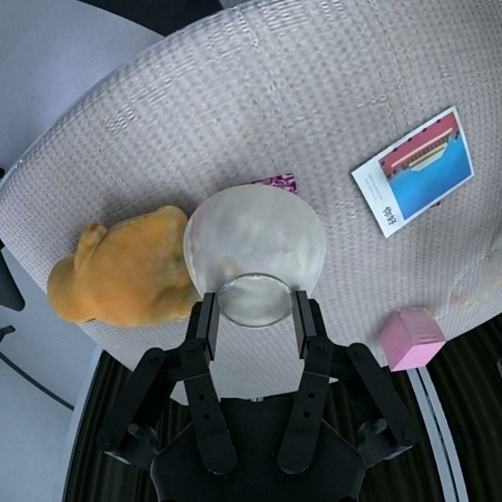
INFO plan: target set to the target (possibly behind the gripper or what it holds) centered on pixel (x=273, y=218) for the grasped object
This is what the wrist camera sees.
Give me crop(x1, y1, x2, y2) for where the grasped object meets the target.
crop(140, 110, 350, 320)
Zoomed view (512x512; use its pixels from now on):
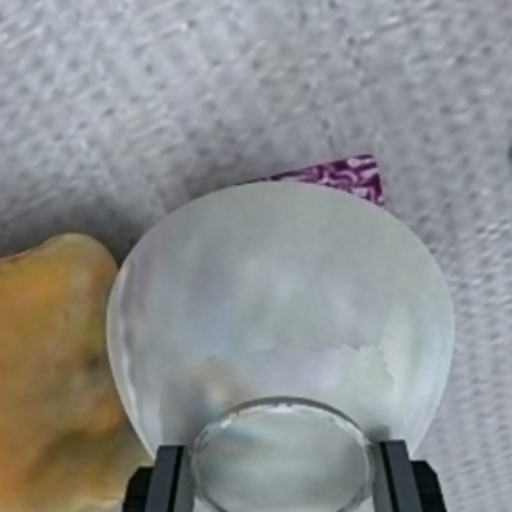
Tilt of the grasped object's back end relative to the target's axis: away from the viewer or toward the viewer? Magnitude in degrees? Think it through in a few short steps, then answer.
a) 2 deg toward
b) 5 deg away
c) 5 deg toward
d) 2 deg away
If it were straight, the grasped object would be seen about 36° from end-on
It's seen about 34° from end-on
Its back end leans 36 - 34 = 2° toward the viewer, so its leading end points away from the viewer
Answer: a
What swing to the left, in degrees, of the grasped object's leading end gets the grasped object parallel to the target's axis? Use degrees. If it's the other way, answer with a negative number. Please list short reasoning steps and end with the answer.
Leading end at [280, 345]
50 mm back along its center line: [282, 449]
If it were straight, that would be at [281, 453]
The difference has a component of 0.7 px to the right
At about 3.7 px/mm, that's 0.7 / 3.7 = 0.2 mm
Its back end leans asin(0.2 / 50) = 0° that way
Answer: 0
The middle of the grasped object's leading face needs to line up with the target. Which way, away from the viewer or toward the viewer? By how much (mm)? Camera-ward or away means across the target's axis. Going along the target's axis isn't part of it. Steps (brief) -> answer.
Leading end at [280, 345], target at [325, 264]
Gap along the axis ≈ 62.6 mm
Pushed straight on, it lands at [279, 257]
Its miss has a component of 10.9 px toward the viewer
Scale that way ≈ 2.11 px/mm
Offset = 10.9 / 2.11 = 5.2 mm
Answer: Away, 5.2 mm
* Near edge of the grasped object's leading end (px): [263, 177]
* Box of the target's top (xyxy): [227, 152, 408, 360]
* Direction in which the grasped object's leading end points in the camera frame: [0.00, -0.56, 0.83]
